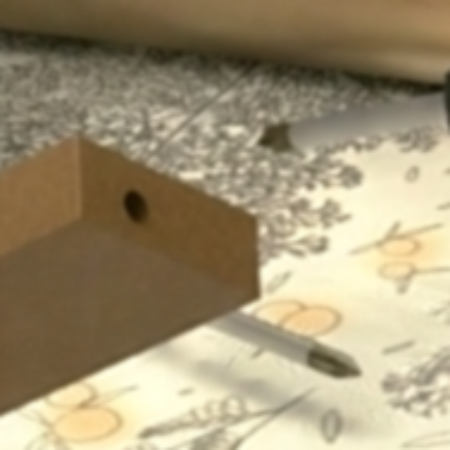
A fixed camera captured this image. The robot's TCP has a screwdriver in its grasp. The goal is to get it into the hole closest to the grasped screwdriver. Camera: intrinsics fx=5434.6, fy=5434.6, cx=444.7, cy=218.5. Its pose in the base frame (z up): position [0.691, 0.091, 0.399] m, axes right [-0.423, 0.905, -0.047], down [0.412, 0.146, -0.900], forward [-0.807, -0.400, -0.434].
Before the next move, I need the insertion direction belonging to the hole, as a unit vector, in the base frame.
[0.00, -0.86, -0.52]
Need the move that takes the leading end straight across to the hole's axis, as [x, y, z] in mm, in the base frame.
[2.6, 0.2, -0.3]
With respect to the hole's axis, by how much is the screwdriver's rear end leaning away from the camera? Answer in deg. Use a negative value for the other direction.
-17
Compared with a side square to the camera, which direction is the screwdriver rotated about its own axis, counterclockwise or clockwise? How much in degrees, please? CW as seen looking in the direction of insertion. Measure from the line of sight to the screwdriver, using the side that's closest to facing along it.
Can't tell exactly from this view: probably between 33° clockwise and 1° clockwise. I'd look again from closer, or from another side.
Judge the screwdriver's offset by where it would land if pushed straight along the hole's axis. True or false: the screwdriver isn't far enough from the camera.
False
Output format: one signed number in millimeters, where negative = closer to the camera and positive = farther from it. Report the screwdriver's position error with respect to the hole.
3
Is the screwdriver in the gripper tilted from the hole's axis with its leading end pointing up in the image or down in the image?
Up
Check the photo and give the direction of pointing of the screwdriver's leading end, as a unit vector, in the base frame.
[-0.31, -0.86, -0.39]
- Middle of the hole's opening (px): (136, 207)
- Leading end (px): (260, 141)
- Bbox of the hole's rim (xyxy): [123, 190, 149, 224]
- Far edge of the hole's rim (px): (146, 202)
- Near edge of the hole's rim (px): (126, 212)
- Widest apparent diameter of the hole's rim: 37 px
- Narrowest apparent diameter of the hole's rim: 22 px
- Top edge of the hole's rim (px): (128, 190)
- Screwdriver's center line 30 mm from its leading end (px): (400, 116)
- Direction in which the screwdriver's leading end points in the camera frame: [-0.63, 0.10, 0.77]
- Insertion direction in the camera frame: [-0.75, 0.34, 0.57]
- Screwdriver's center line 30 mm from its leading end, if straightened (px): (428, 62)
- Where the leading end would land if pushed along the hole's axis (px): (144, 197)
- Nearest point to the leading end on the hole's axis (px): (252, 152)
